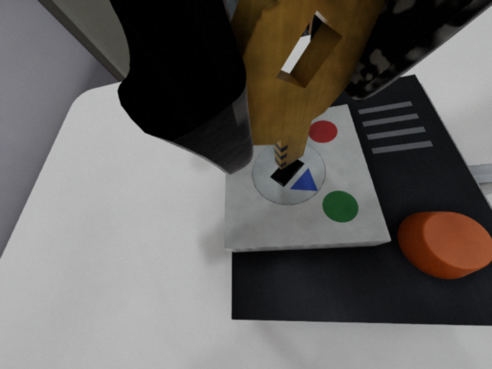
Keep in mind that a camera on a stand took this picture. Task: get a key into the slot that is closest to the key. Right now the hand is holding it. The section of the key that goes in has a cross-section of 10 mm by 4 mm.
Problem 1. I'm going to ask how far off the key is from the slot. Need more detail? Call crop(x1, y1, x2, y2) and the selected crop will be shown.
crop(210, 50, 370, 210)
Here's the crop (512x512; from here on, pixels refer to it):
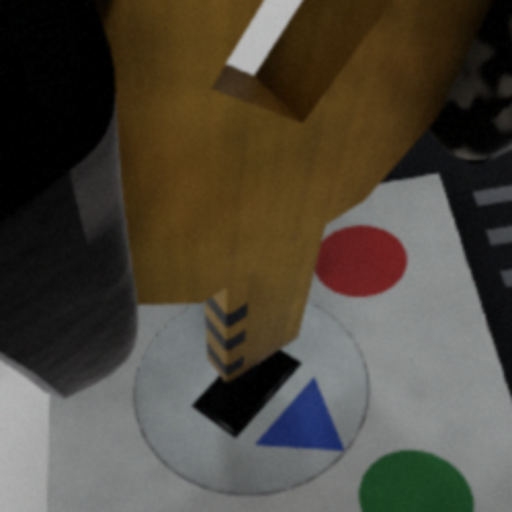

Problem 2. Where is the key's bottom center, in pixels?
(251, 358)

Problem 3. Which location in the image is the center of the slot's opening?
(246, 384)

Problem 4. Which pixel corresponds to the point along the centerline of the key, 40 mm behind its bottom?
(281, 63)

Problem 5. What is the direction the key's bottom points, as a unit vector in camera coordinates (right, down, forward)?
[0.16, 0.32, 0.93]

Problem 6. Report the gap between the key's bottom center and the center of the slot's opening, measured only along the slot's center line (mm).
7.4 mm

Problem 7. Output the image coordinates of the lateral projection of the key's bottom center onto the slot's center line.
(244, 356)

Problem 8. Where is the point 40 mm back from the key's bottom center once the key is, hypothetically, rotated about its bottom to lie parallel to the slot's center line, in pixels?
(237, 29)

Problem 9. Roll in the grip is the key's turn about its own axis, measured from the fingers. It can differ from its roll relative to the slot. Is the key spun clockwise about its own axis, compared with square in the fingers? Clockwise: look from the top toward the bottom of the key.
no

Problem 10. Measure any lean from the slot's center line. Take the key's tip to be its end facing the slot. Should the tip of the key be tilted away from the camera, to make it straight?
No

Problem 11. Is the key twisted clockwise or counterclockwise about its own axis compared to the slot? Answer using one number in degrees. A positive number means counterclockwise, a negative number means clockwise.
-16

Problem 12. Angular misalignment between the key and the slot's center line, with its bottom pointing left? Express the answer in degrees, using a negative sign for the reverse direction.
3

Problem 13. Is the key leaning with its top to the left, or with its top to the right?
Top to the right

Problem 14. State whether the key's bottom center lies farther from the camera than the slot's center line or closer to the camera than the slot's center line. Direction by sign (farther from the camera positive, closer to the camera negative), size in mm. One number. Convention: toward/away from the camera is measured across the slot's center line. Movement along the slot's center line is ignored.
-0.3

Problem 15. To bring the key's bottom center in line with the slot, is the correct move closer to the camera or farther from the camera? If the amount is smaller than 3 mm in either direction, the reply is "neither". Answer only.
neither
